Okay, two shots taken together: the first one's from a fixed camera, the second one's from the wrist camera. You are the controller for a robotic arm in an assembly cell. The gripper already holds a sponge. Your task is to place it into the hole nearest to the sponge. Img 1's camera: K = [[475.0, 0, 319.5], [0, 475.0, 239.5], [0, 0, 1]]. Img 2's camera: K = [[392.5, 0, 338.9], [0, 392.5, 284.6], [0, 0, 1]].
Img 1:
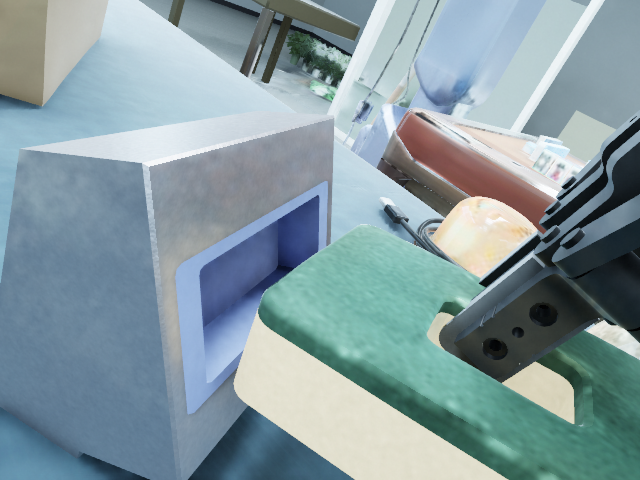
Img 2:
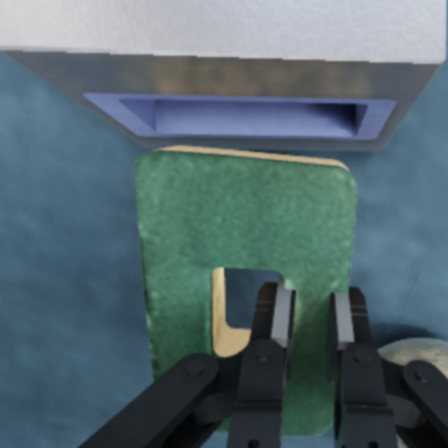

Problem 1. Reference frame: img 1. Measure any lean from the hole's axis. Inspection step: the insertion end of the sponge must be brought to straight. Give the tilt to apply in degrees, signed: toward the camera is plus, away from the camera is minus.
-4°
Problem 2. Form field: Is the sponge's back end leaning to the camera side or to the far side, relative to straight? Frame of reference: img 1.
The back end leans 4° to the far side.
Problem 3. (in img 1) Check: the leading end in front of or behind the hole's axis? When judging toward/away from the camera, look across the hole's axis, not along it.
Behind
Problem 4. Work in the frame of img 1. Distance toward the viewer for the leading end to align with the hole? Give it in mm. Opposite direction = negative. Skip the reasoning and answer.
1.6
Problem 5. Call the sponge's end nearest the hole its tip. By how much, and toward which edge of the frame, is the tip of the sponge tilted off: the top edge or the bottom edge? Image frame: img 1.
18° toward the top edge
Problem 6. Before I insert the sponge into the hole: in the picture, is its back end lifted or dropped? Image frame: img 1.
Dropped
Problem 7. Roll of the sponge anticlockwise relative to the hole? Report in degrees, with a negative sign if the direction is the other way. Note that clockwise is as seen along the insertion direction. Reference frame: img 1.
-1
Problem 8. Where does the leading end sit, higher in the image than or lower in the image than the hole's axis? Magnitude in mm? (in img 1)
3.1 mm lower
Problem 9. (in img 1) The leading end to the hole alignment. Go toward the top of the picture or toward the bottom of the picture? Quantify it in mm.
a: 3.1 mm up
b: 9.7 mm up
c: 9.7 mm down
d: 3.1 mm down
a
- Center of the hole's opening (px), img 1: (273, 272)
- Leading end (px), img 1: (304, 289)
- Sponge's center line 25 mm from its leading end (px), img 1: (377, 331)
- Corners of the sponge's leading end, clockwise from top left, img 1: (256, 290), (361, 220), (334, 288), (228, 382)
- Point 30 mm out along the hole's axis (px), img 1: (368, 290)
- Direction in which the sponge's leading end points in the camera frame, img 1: [-0.84, -0.45, 0.29]
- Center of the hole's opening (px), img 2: (252, 120)
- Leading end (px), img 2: (255, 154)
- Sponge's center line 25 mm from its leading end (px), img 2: (253, 225)
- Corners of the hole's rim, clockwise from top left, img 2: (115, 98), (369, 104), (356, 136), (157, 133)
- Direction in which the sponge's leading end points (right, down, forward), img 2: [0.10, -0.93, -0.37]
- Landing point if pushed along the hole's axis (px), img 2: (254, 123)
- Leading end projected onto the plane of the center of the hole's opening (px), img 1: (273, 282)
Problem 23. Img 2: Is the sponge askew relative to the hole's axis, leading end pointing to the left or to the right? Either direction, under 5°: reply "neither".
neither
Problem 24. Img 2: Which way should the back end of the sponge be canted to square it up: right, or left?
It should be canted right.
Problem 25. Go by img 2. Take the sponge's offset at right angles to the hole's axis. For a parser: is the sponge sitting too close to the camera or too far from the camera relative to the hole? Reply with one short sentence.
It is too far from the camera.
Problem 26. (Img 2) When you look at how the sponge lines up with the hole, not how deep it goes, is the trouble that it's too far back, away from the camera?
Yes
